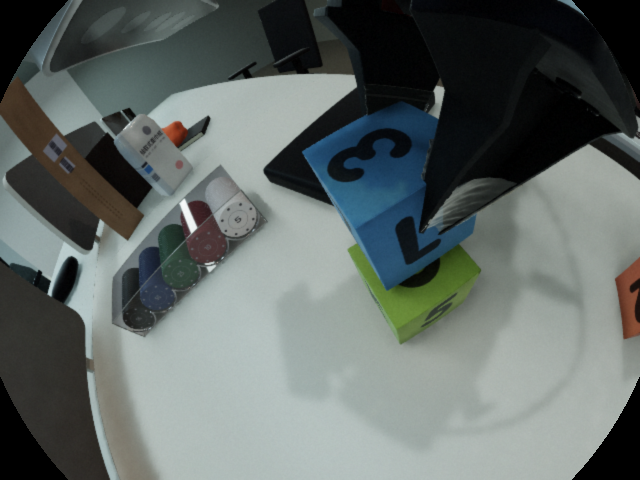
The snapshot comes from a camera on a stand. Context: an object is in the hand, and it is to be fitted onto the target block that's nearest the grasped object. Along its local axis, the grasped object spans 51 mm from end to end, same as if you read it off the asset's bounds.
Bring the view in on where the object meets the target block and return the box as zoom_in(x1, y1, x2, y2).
zoom_in(240, 70, 580, 410)
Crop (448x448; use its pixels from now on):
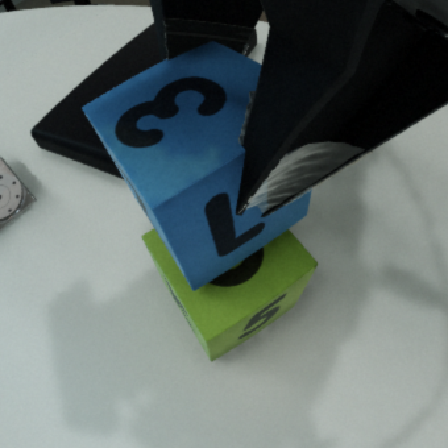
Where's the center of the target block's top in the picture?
[227, 249]
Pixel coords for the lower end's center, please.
[216, 205]
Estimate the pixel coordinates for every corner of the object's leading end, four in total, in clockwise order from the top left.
[135, 198], [230, 140], [307, 215], [193, 292]
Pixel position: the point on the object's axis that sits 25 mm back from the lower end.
[206, 161]
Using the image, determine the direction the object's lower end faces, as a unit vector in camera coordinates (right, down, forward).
[0.40, 0.51, 0.76]
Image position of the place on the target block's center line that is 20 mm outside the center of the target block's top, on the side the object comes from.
[226, 219]
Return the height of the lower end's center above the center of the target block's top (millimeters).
6.2
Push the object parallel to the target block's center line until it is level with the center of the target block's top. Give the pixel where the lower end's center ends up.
[217, 214]
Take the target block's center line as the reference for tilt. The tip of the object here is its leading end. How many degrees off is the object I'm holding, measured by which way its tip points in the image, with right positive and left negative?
4°
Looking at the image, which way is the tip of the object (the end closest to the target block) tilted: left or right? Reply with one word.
right
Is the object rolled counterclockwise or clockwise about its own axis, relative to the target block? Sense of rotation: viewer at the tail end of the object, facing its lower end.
clockwise
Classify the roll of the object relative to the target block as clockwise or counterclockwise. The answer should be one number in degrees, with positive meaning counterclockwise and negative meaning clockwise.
-2
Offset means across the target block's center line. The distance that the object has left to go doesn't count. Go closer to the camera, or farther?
Closer.
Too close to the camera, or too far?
Too far.
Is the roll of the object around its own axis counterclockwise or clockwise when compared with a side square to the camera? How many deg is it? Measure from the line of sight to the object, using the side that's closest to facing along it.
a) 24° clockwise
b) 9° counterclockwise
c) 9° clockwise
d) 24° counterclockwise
d
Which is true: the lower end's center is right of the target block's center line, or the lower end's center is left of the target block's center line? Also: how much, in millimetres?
3.0 mm left
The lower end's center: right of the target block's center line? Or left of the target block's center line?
left
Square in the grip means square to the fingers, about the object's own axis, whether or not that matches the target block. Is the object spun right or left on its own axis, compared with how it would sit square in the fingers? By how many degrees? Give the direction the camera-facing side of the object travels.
9° right
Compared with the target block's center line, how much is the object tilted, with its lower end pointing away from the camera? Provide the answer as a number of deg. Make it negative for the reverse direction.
1
